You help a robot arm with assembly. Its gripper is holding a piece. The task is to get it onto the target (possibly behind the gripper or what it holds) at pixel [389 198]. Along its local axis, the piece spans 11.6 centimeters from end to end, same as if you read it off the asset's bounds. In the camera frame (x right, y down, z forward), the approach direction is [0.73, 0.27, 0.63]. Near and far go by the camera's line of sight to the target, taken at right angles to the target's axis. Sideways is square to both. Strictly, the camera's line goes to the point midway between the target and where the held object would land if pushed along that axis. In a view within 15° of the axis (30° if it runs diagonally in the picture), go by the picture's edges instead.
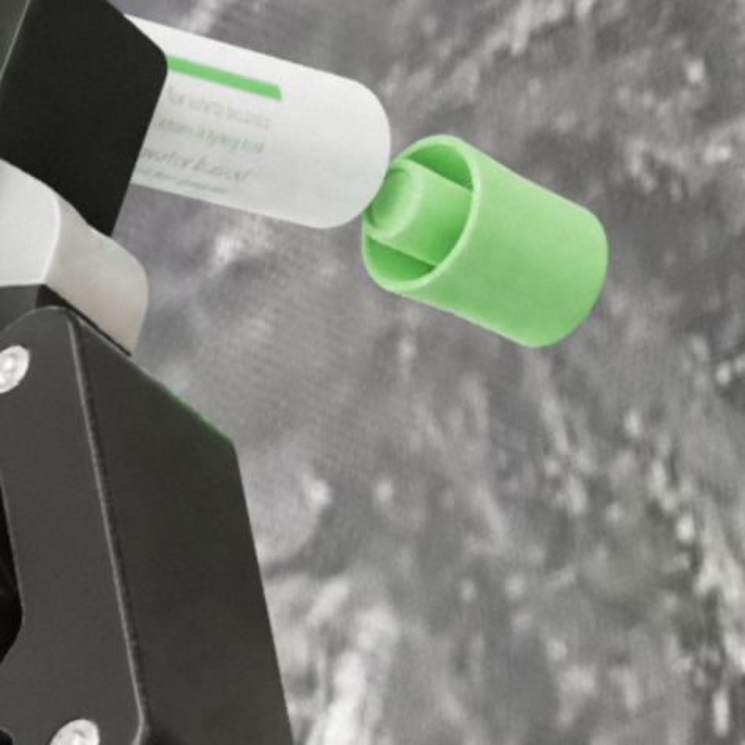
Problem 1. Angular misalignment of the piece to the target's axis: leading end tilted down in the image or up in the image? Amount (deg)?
up, 7°

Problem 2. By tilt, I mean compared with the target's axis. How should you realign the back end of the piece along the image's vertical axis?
Tilt it up
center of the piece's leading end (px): [335, 154]

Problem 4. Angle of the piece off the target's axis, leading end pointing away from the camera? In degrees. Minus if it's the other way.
+10

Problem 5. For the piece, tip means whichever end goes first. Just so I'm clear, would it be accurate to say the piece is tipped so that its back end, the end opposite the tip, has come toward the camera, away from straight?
Yes
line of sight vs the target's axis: 51°

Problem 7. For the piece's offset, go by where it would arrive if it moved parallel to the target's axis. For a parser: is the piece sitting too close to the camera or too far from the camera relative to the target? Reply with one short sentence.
It is too far from the camera.
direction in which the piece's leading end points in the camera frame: [0.66, 0.10, 0.74]
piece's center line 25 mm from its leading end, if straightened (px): [172, 78]
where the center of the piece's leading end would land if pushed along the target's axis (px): [362, 167]
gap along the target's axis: 4.3 mm
